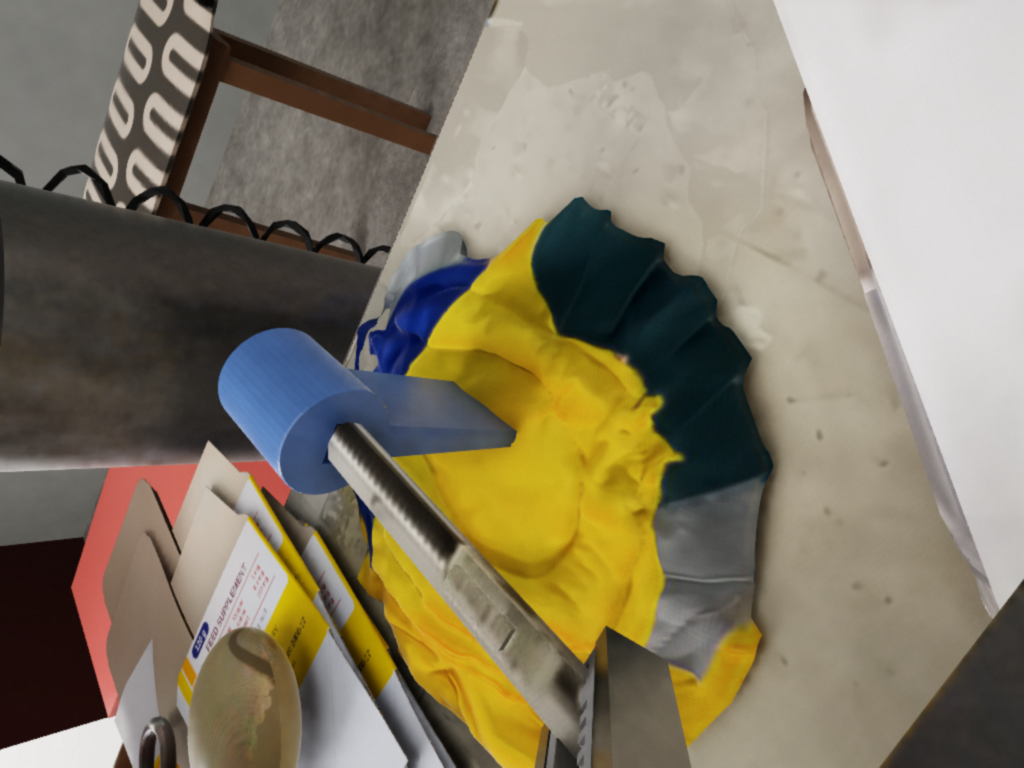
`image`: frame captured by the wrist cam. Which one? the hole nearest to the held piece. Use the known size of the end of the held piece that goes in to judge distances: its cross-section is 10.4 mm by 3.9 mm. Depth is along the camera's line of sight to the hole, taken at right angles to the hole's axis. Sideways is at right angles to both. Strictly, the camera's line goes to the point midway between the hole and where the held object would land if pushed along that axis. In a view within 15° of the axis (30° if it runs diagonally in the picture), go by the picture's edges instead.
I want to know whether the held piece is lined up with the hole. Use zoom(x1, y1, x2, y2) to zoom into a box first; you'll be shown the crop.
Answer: zoom(290, 350, 470, 530)
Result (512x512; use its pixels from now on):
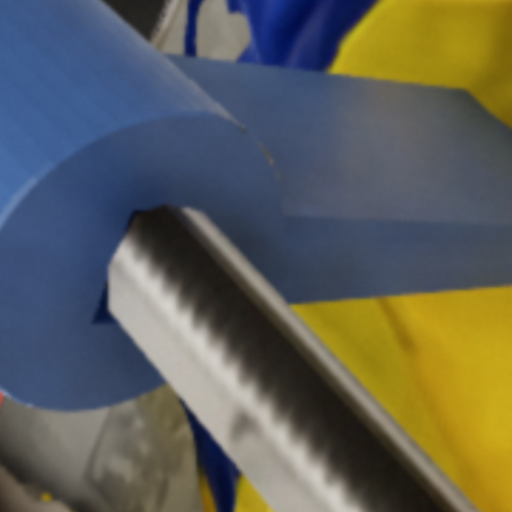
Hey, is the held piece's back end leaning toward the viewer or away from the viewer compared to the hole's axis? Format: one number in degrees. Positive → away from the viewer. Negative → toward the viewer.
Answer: -2
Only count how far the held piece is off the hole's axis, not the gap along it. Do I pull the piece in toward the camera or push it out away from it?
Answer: Push it out away from the camera, 2.5 mm.
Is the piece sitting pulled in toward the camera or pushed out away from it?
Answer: Pulled in toward the camera, 2.5 mm.
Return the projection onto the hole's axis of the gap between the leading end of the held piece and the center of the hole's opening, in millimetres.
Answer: 0.8 mm
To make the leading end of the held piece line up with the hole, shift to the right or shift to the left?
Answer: Left
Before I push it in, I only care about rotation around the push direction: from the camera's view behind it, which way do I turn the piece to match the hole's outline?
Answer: Counterclockwise
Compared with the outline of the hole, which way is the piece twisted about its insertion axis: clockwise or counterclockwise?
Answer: It's twisted clockwise.
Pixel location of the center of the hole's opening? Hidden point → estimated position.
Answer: (135, 267)
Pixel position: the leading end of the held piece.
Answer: (141, 243)
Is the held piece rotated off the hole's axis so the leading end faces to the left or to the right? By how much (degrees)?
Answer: Right, 2°
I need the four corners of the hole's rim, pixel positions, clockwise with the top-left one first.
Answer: (132, 210), (179, 210), (138, 321), (91, 324)
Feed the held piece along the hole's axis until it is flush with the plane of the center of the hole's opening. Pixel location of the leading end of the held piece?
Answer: (136, 238)
